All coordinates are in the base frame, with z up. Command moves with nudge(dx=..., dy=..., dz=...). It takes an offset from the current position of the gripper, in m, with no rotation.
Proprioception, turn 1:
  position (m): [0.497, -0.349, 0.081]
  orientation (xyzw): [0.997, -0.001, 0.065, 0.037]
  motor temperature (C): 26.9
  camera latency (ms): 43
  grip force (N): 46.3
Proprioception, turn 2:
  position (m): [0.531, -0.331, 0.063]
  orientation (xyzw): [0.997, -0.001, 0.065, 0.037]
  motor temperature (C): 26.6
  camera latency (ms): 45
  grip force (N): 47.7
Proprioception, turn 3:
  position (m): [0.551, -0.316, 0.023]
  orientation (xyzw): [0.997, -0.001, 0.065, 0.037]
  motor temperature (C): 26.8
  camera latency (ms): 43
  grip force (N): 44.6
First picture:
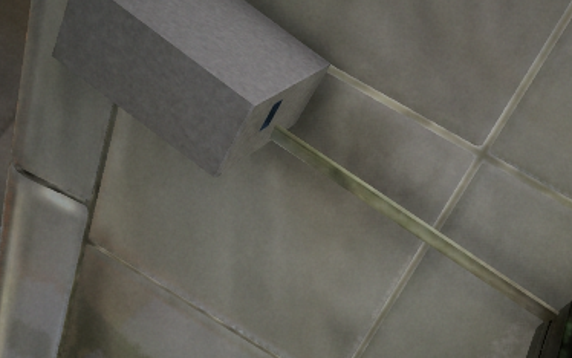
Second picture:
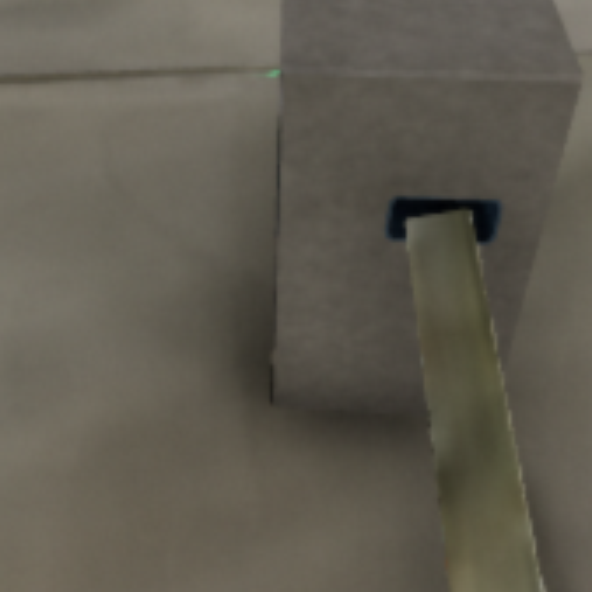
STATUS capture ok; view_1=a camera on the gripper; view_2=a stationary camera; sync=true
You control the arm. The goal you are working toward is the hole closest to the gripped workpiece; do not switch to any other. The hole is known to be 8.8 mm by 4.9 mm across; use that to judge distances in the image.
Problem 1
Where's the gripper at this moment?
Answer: [0.551, -0.316, 0.023]
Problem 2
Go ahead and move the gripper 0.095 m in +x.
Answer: nudge(dx=0.095, dy=0.000, dz=0.000)
